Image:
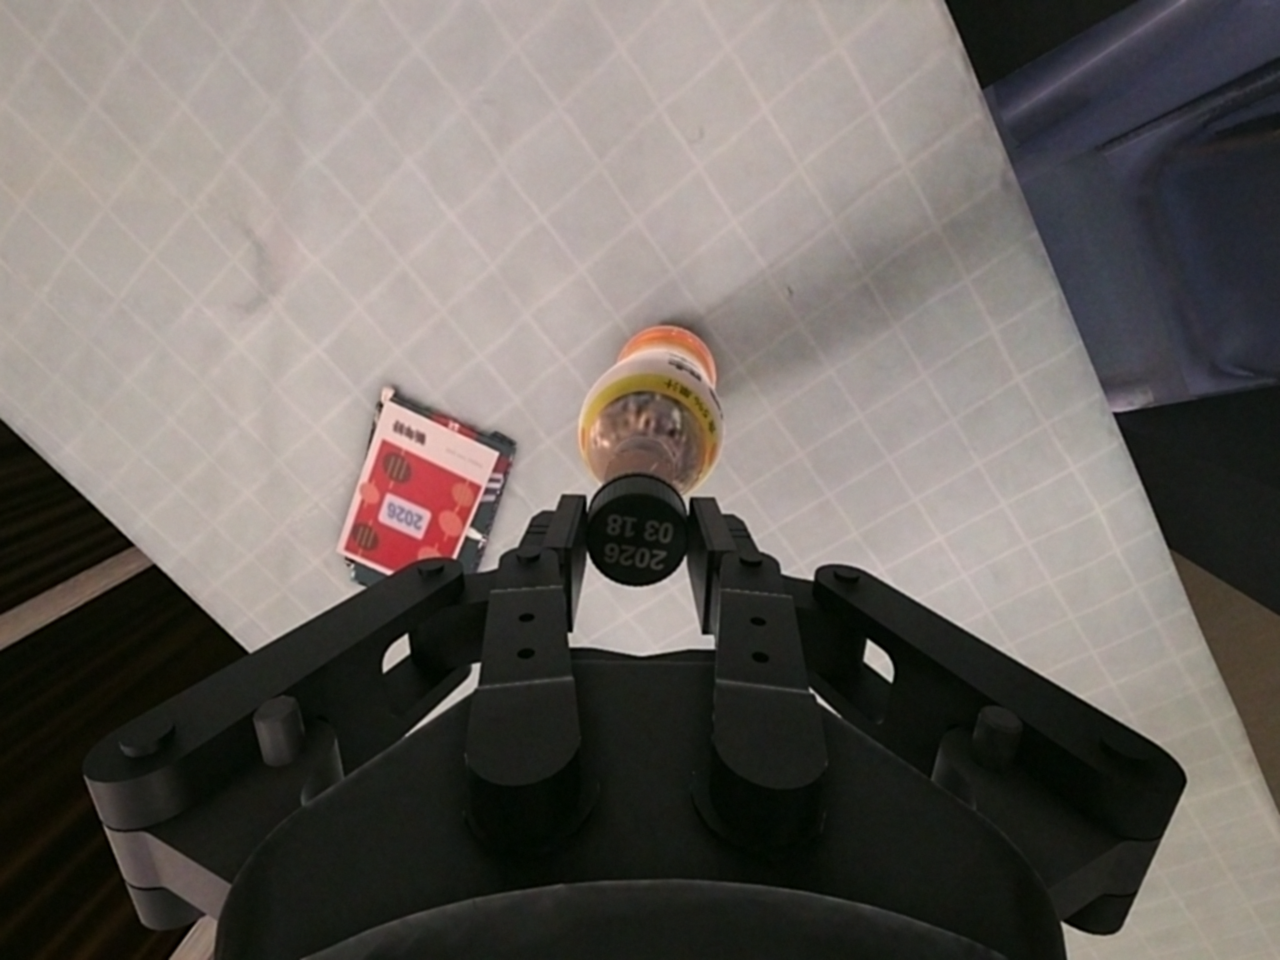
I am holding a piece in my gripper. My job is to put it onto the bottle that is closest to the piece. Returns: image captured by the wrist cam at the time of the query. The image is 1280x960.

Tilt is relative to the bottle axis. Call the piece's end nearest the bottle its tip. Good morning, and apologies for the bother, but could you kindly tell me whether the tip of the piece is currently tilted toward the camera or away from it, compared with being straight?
Away

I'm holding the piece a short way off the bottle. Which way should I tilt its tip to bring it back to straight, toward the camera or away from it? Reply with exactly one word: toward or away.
toward

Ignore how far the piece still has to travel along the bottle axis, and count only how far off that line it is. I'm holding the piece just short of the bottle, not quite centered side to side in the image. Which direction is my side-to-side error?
Rightward.

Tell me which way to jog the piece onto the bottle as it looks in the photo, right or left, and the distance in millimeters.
Left, 2.4 millimeters

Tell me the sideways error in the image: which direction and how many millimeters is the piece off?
Right, 2.4 mm

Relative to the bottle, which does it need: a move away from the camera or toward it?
away

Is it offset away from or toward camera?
Toward

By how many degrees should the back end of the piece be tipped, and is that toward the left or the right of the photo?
5°, toward the left.

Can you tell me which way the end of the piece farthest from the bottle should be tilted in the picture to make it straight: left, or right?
Left
